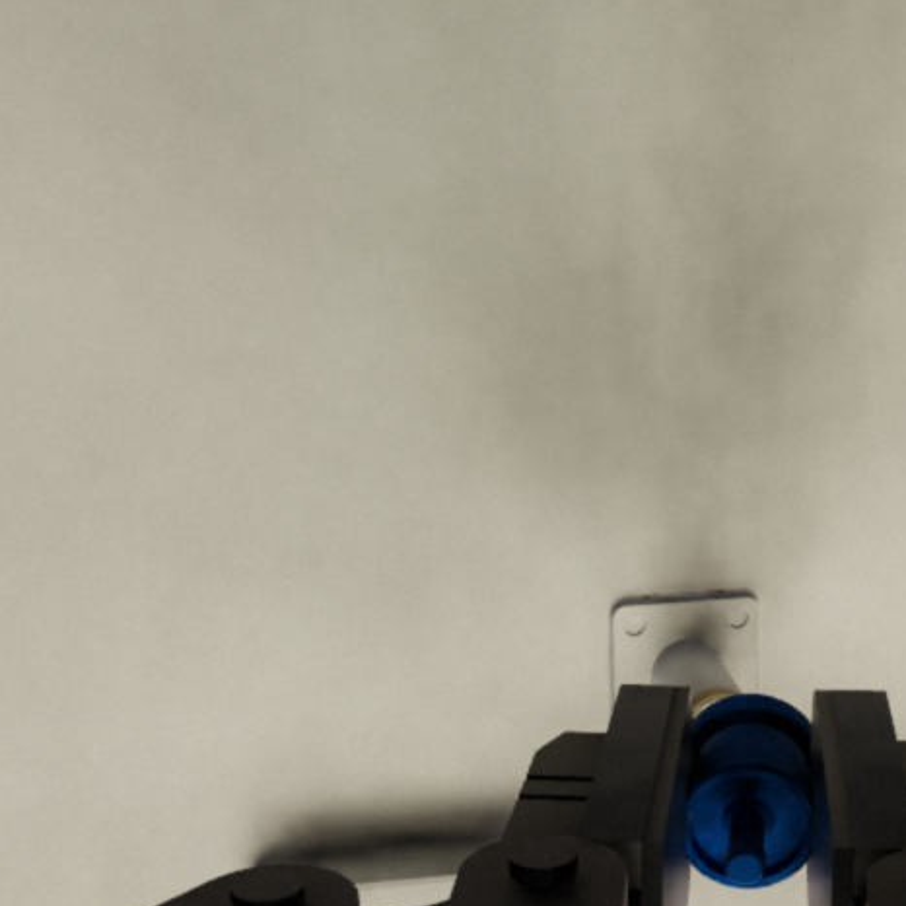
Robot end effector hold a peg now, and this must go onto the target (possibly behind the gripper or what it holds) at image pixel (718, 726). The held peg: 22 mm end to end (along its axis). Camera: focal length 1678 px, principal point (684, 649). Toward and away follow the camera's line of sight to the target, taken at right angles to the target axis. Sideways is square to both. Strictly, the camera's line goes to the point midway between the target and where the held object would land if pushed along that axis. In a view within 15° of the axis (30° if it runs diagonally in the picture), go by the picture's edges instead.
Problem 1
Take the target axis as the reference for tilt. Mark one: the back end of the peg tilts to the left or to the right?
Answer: left
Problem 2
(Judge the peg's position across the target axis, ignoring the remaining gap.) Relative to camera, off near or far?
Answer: Near
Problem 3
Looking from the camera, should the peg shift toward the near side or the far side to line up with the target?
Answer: Far side
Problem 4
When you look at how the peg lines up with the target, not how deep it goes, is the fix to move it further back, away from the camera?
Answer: Yes
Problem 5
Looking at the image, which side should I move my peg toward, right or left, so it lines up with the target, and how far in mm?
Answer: Left, 2 mm
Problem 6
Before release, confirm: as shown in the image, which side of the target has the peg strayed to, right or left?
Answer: Right
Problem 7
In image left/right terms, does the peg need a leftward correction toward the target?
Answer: Yes
